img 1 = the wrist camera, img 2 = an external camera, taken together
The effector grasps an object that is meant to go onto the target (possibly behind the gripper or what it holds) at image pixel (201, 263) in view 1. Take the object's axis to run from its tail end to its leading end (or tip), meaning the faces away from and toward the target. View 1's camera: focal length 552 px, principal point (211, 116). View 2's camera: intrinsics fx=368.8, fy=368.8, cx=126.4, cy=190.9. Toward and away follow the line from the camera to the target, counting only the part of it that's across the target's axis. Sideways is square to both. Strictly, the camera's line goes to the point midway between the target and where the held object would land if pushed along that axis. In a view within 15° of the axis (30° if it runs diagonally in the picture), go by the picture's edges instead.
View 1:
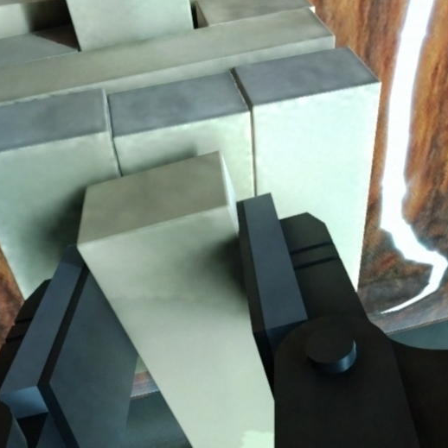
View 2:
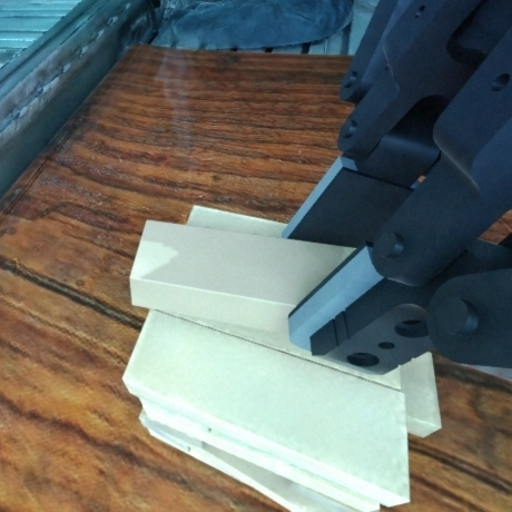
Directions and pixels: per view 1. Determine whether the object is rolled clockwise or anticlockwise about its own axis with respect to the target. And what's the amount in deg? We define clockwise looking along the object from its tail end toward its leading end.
10.2° anticlockwise
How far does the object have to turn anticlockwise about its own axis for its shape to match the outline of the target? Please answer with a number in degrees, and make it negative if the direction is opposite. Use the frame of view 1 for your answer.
-10.2
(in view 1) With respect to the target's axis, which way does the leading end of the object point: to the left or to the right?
right
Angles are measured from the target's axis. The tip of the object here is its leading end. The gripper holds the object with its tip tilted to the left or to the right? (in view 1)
The tip is tilted to the right.
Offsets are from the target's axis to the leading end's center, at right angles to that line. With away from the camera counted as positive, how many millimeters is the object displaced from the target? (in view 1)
4.6 mm
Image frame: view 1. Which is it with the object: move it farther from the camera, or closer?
Move it closer to the camera, 4.6 mm.
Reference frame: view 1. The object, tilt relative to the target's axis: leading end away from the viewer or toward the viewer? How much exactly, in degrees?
4.1° away
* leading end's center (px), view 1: (209, 301)
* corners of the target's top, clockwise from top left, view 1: (109, 137), (252, 109), (263, 346), (165, 371)
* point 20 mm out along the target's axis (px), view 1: (223, 346)
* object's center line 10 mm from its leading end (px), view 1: (213, 342)
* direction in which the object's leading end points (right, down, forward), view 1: [-0.08, -0.53, 0.85]
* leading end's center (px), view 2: (252, 293)
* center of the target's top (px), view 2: (265, 307)
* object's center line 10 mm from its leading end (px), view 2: (258, 274)
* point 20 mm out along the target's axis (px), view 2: (272, 275)
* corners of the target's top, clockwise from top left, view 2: (170, 249), (399, 308), (403, 392), (146, 307)
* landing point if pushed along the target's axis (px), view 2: (251, 303)
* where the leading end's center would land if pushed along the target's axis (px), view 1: (203, 277)
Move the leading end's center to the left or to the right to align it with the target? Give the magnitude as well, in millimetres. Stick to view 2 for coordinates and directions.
4.6 mm right
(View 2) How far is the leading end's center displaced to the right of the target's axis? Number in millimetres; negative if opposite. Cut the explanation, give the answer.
-4.6
